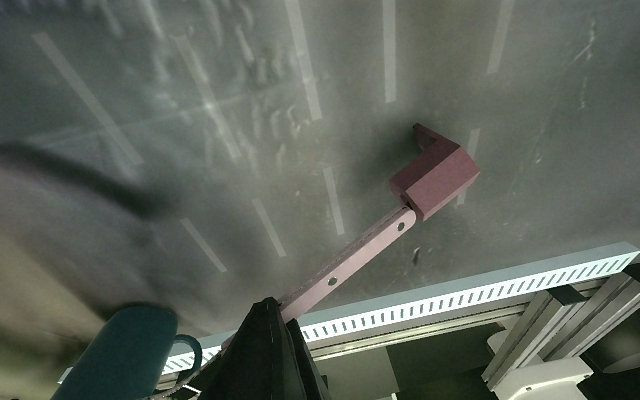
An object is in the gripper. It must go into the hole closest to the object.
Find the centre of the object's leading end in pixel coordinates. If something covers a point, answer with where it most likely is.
x=410, y=211
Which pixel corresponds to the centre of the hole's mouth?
x=405, y=201
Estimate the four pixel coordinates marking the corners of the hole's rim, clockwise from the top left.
x=396, y=191, x=406, y=197, x=414, y=211, x=404, y=204
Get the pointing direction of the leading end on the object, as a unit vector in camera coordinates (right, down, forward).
[0.80, -0.57, 0.17]
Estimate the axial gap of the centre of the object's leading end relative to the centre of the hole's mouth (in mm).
3.5 mm
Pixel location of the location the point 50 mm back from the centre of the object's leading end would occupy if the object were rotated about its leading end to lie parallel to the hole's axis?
x=340, y=267
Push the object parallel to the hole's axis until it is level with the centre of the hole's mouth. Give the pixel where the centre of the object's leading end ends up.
x=415, y=207
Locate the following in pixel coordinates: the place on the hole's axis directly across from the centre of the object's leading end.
x=400, y=204
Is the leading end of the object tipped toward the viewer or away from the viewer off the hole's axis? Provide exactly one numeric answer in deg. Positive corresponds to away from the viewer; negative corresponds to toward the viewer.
14.7
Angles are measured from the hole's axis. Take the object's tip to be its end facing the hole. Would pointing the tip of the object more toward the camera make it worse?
No
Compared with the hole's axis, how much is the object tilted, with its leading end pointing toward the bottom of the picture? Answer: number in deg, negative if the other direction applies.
0.3
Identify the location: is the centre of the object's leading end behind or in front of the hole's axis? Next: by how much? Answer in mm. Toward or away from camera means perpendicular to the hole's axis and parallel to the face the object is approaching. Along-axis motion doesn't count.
Hard to tell from this view: somewhere between 13.0 mm in front and 1.0 mm in front. A closer look or another angle would help.
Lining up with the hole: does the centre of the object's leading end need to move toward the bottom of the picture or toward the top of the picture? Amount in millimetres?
Up, 6.2 mm
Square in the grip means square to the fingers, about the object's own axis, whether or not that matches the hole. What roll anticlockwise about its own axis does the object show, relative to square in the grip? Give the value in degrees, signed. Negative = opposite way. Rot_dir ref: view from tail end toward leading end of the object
-1.6
